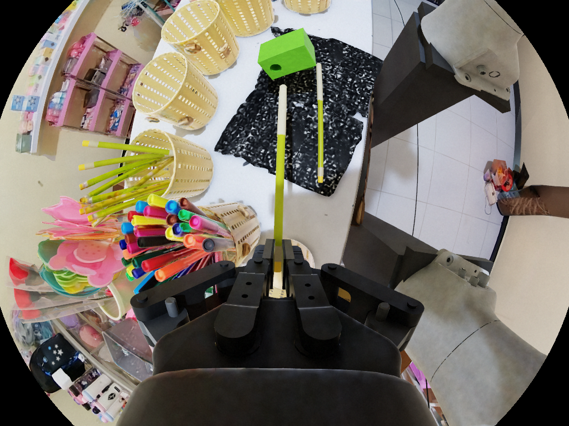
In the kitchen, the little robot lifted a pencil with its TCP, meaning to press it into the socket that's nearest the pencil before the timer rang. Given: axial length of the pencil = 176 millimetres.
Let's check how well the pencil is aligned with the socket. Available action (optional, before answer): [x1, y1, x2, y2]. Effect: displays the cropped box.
[220, 40, 320, 140]
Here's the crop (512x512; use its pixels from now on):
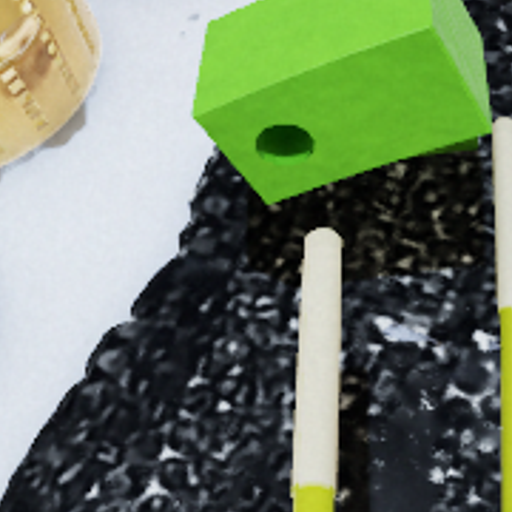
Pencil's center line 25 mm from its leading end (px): [320, 326]
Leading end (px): [323, 236]
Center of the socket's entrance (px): [284, 145]
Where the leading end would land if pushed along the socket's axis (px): [326, 146]
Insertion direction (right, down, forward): [0.02, -0.99, 0.17]
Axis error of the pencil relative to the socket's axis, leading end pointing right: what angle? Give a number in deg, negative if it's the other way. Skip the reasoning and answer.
0
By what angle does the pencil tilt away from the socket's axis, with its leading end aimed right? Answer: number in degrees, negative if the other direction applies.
0
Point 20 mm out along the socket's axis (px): [280, 204]
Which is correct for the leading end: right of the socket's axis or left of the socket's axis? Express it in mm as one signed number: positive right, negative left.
9.0
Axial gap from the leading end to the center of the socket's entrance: 29.6 mm
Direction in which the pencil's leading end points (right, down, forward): [0.02, -0.98, 0.18]
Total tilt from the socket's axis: 1°
